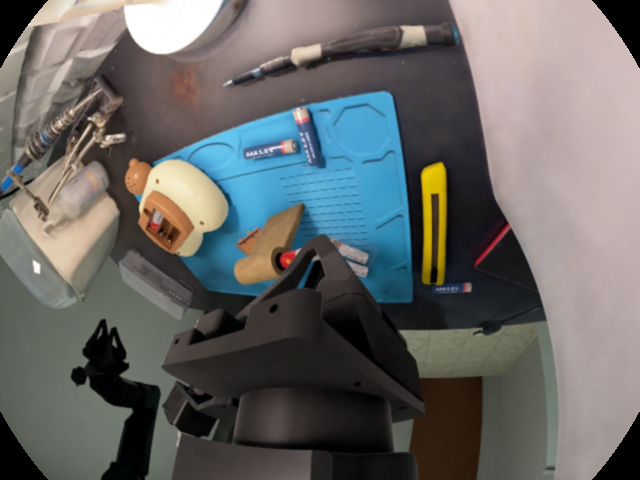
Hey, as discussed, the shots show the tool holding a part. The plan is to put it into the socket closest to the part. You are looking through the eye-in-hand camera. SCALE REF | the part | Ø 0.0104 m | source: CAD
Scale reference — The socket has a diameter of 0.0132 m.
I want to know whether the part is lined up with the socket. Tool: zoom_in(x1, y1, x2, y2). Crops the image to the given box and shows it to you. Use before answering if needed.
zoom_in(230, 230, 330, 330)
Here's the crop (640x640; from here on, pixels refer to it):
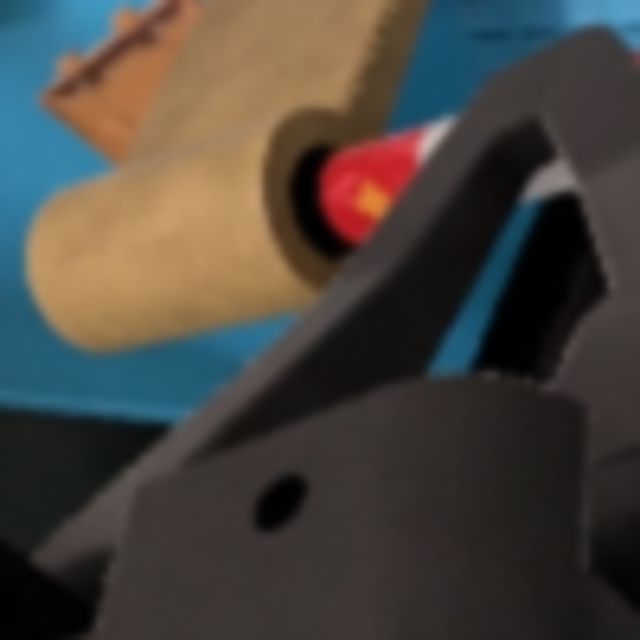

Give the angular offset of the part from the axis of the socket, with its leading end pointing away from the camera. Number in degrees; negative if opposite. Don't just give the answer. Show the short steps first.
Leading end at (344, 200)
10 mm back along its center line: (411, 181)
If it were straight, that would be at (411, 181)
The difference has a component of 0.1 px farther from the camera
At about 5.9 px/mm, that's 0.1 / 5.9 = 0.0 mm
Its rear end leans asin(0.0 / 10) = 0° that way
Final answer: 0

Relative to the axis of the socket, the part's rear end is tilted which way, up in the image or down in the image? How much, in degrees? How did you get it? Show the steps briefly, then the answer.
Leading end at (344, 200)
10 mm back along its center line: (411, 181)
If it were straight, that would be at (411, 181)
The difference has a component of 0.7 px up in the image
At about 9.38 px/mm, that's 0.7 / 9.38 = 0.1 mm
Its rear end leans asin(0.1 / 10) = 1° that way, so its leading end points down in the image
Final answer: Up, 1°

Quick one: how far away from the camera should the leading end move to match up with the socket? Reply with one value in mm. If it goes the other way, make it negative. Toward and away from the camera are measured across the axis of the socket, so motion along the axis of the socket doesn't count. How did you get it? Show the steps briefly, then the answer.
Leading end at (344, 200), socket at (332, 202)
Gap along the axis ≈ 0.2 mm
Pushed straight in, it lands at (342, 201)
Its miss has a component of 10.1 px farther from the camera
Scale that way ≈ 6.03 px/mm
Offset = 10.1 / 6.03 = 1.7 mm
Final answer: -1.7

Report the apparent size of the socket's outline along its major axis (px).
120 px

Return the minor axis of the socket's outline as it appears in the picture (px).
80 px

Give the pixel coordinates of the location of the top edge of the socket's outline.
(316, 144)

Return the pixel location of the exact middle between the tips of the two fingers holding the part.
(587, 101)

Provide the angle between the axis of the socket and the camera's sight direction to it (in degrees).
48°

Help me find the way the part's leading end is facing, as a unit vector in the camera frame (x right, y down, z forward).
[-0.81, 0.26, 0.53]

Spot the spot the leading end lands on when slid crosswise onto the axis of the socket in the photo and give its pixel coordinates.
(334, 201)
